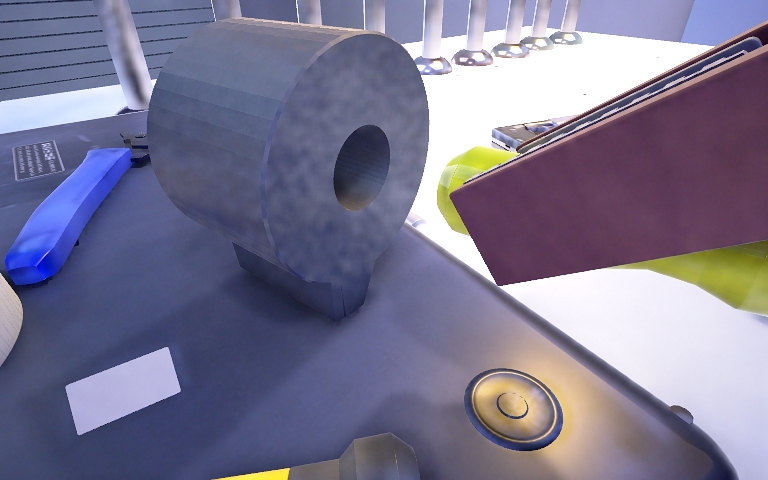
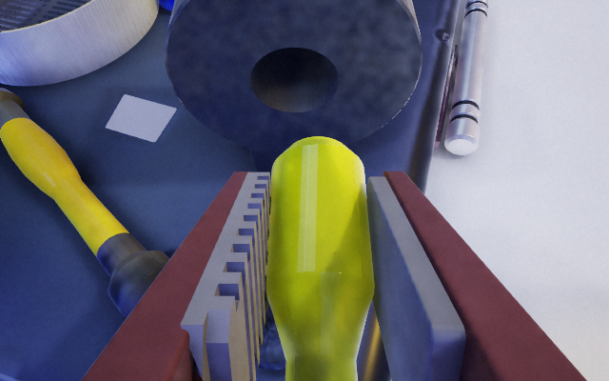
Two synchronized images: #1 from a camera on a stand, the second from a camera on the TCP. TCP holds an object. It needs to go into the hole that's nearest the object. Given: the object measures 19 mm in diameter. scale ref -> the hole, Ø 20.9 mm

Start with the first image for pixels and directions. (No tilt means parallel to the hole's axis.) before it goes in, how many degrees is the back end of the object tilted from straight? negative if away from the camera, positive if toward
+2°
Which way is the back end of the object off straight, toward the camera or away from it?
Toward the camera, by 2°.
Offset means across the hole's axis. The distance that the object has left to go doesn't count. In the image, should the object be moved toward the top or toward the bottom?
Bottom
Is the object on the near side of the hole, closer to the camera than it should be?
No
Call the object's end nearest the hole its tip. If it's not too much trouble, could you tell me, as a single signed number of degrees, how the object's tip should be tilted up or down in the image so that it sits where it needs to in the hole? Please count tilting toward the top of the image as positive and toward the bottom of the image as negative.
+2°
